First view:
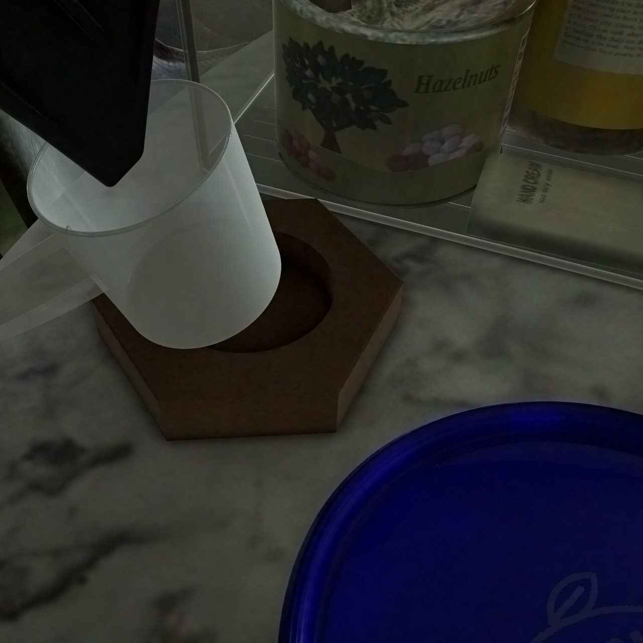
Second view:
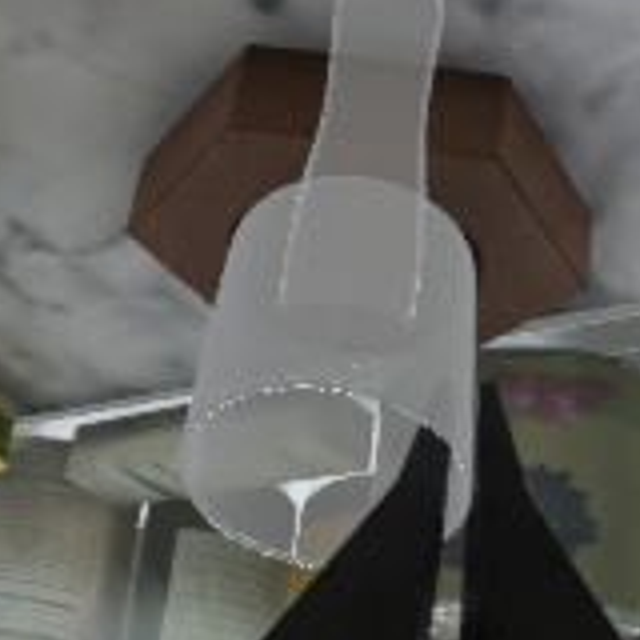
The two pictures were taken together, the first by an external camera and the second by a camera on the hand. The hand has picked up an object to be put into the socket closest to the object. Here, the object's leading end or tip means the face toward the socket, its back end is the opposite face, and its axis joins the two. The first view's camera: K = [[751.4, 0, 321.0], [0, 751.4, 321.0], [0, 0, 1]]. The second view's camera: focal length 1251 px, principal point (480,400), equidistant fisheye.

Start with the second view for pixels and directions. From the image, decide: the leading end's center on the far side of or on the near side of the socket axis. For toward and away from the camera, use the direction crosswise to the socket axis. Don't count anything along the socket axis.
near side
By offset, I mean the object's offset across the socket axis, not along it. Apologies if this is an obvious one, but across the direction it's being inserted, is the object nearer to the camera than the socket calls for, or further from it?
nearer
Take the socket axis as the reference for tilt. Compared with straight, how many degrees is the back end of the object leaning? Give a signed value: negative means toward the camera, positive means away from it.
-15.6°
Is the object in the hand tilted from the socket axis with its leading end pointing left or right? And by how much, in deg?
0.1 degrees left
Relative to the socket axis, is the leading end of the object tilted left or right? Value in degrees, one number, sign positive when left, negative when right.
0.1
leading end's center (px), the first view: (203,282)
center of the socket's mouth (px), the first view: (247,285)
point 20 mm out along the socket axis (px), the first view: (243,232)
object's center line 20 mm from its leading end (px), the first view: (176,234)
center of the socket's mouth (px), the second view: (355,262)
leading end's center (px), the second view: (352,266)
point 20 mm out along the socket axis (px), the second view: (341,356)
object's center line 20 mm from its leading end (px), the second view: (340,349)
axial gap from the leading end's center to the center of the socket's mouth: 8 mm
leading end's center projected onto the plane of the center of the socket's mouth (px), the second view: (358,225)
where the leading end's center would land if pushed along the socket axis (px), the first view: (206,303)
